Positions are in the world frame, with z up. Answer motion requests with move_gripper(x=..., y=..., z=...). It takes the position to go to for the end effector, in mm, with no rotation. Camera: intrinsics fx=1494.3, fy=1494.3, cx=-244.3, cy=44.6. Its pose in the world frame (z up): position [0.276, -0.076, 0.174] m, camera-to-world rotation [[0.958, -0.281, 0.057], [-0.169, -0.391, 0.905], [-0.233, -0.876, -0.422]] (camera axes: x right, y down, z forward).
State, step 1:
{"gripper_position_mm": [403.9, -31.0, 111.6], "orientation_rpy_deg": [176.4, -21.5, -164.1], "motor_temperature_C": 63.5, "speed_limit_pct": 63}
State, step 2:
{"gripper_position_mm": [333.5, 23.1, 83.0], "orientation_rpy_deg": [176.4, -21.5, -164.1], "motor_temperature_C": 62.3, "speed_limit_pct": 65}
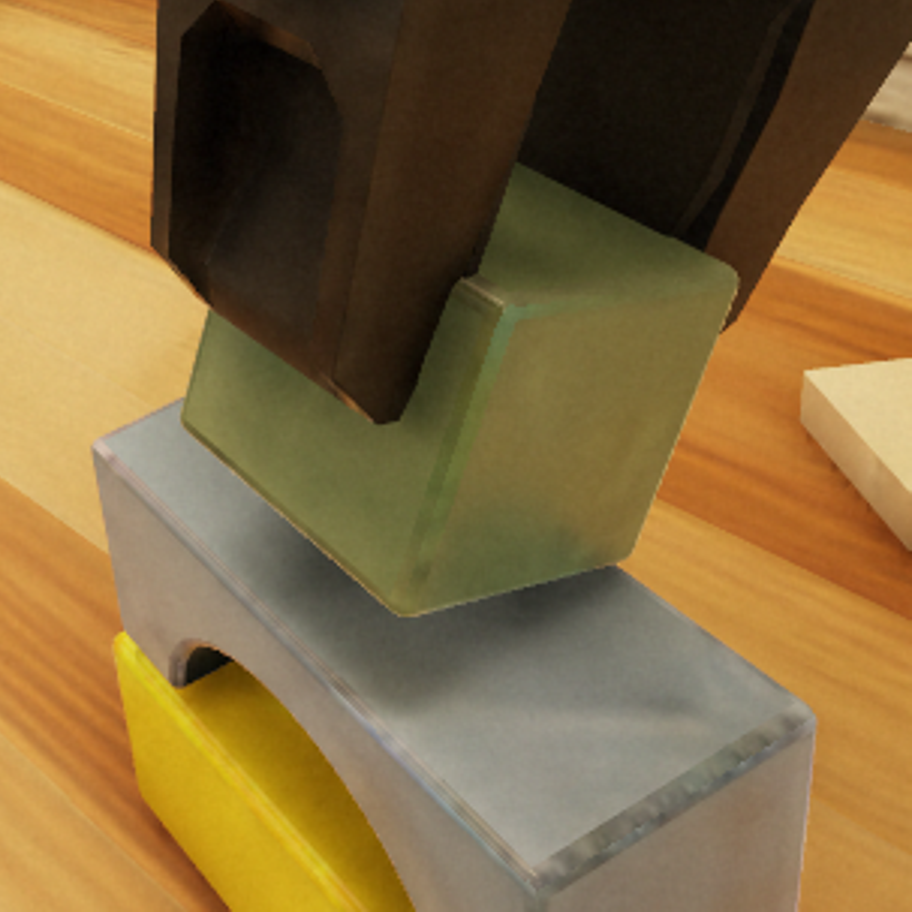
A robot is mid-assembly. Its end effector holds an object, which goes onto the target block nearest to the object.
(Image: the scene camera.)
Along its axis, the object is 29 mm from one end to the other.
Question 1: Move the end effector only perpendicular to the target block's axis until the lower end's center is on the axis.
move_gripper(x=333.5, y=23.4, z=83.0)
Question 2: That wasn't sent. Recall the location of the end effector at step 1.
[403.9, -31.0, 111.6]
